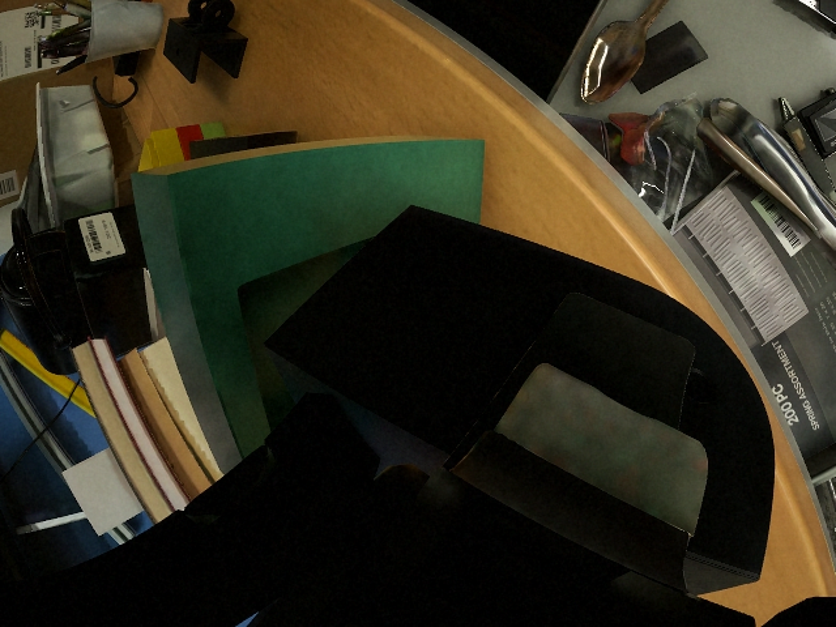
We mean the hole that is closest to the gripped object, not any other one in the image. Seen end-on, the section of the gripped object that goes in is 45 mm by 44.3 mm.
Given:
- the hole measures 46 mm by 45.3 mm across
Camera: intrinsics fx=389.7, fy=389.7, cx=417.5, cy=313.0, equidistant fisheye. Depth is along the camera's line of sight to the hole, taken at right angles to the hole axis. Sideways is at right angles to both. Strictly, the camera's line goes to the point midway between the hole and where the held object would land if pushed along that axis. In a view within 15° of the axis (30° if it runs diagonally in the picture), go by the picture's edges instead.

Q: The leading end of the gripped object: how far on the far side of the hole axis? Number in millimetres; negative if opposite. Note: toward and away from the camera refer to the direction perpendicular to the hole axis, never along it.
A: -8

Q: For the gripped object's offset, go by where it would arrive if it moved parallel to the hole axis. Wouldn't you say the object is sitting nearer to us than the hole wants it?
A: Yes

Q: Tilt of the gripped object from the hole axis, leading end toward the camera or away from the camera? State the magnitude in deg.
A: toward, 10.2°

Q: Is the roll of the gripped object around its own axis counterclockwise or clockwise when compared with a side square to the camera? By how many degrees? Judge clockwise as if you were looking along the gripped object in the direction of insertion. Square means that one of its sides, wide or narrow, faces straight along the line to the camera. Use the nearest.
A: clockwise, 31.0°

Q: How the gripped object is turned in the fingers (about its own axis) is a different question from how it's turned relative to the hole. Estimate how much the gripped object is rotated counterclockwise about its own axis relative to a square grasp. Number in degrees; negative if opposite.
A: 6.6

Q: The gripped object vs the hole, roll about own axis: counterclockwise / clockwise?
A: counterclockwise

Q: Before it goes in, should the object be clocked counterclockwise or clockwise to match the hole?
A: clockwise

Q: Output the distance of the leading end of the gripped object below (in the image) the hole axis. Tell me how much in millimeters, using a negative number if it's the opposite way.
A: -4

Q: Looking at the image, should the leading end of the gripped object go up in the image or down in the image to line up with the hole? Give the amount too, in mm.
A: down, 4 mm
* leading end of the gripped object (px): (361, 335)
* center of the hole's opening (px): (326, 336)
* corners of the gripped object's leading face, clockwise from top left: (259, 341), (407, 201), (417, 332), (324, 453)
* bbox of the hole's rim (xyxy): [235, 233, 385, 441]
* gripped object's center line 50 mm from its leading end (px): (578, 430)
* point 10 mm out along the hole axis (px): (352, 349)
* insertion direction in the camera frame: [-0.79, -0.30, 0.53]
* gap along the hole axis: 17 mm
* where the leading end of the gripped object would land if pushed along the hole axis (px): (314, 313)
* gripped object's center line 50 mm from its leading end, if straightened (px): (578, 431)
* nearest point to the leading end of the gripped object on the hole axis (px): (372, 359)
